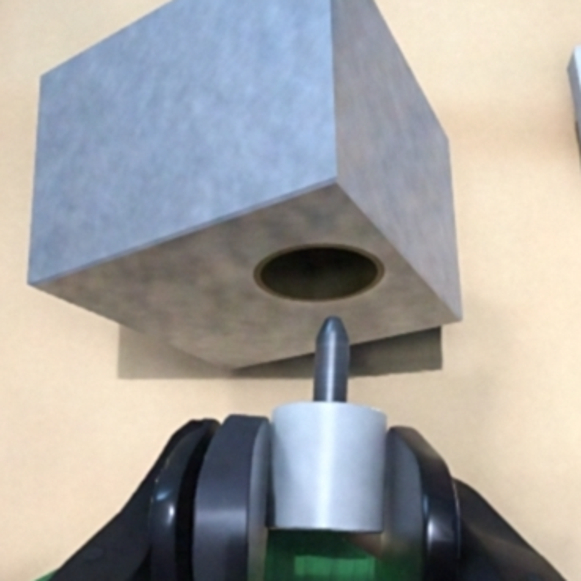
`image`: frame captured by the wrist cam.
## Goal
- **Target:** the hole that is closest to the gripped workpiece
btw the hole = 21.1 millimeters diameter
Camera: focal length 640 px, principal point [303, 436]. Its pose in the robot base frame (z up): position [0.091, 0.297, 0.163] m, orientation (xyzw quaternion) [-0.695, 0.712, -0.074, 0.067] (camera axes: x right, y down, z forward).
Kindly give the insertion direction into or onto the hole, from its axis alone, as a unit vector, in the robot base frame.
[1.00, 0.00, 0.00]
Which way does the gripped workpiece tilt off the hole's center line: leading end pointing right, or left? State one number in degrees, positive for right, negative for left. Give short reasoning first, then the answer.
Leading end at [333, 318]
30 mm back along its center line: [325, 486]
If it were straight, that would be at [339, 486]
The difference has a component of 14.0 px left
At about 5.92 px/mm, that's 14.0 / 5.92 = 2.4 mm
Its rear end leans asin(2.4 / 30) = 5° that way, so its leading end points right
So: 5
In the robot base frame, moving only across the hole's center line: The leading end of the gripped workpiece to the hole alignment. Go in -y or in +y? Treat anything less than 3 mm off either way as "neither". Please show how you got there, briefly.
Move right ≈ -2.4 mm, along [0.00, -1.00, 0.06]
Move away from the camera ≈ -0.1 mm, along [0.00, -0.06, -1.00]
y: -2.4 × -1.0 + -0.1 × -0.06 = 2.4 mm
So: neither
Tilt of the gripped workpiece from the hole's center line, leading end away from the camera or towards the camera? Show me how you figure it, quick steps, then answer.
Leading end at [333, 318]
30 mm back along its center line: [325, 486]
If it were straight, that would be at [339, 486]
The difference has a component of 0.7 px away from the camera
At about 0.71 px/mm, that's 0.7 / 0.71 = 1.0 mm
Its rear end leans asin(1.0 / 30) = 2° that way, so its leading end points towards the camera
So: towards
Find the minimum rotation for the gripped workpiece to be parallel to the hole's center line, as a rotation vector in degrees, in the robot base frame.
[0, 2, 4]
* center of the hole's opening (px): [318, 275]
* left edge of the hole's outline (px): [260, 278]
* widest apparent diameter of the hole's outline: 118 px
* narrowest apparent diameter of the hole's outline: 52 px
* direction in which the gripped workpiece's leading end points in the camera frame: [0.05, -0.99, 0.16]
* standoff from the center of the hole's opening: 8.2 mm
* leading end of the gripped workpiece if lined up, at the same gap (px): [320, 318]
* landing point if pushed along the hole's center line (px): [332, 275]
